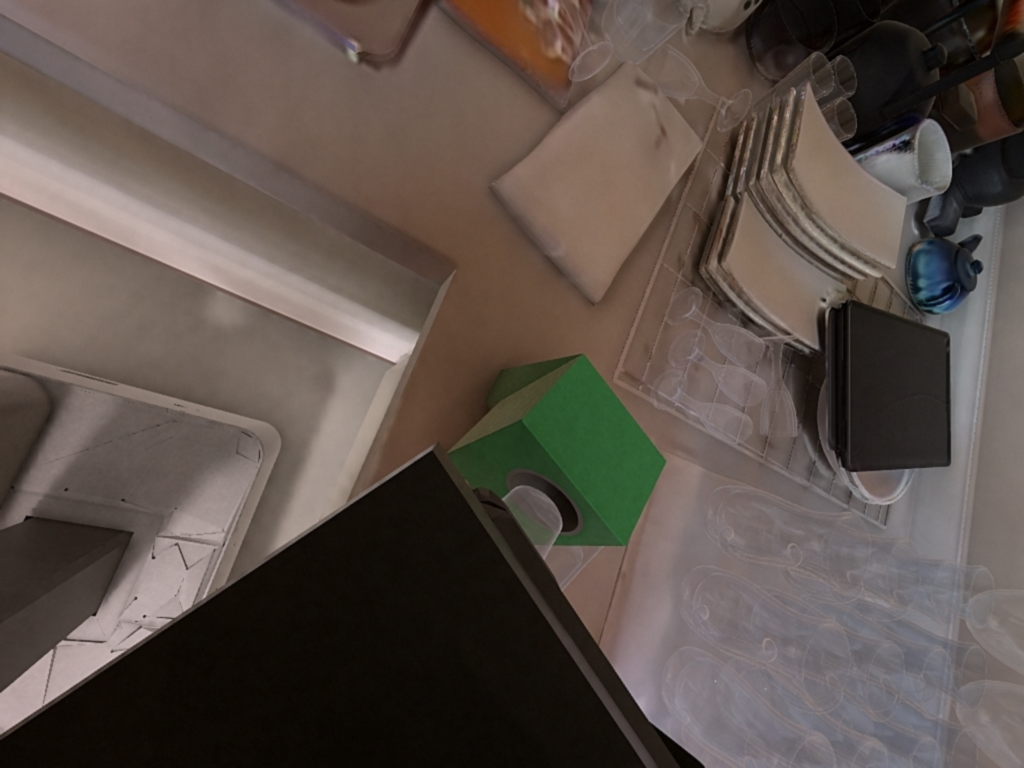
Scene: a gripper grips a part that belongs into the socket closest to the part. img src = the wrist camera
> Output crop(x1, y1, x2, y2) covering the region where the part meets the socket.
crop(470, 440, 600, 570)
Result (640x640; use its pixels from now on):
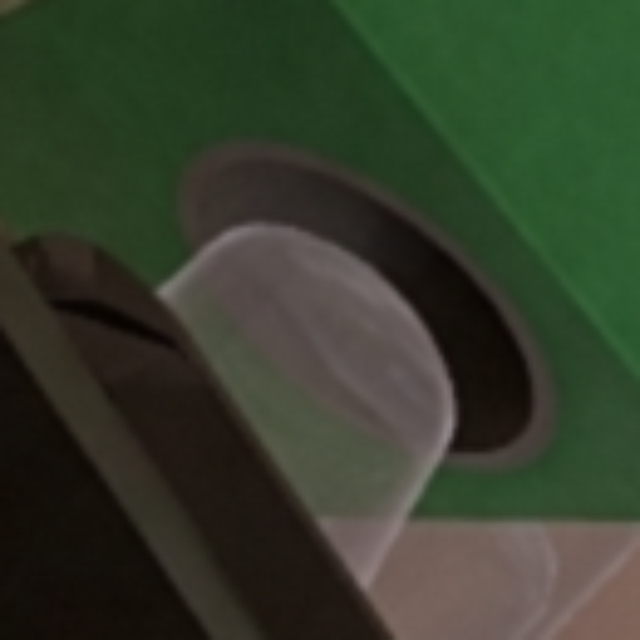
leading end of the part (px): (326, 344)
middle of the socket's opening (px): (357, 309)
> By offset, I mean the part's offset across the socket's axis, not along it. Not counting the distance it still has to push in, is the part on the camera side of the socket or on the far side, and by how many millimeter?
On the far side, 3.8 mm.
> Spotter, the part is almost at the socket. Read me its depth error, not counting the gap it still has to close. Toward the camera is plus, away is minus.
-3.8 mm
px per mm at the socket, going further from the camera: 5.9
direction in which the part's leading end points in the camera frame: [0.56, -0.40, 0.72]
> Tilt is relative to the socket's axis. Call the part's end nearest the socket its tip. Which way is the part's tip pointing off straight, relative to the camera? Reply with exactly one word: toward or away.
away
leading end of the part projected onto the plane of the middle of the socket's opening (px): (340, 324)
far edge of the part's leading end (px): (275, 414)
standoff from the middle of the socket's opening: 2.2 mm
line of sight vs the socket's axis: 62 degrees
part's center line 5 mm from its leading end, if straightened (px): (292, 390)
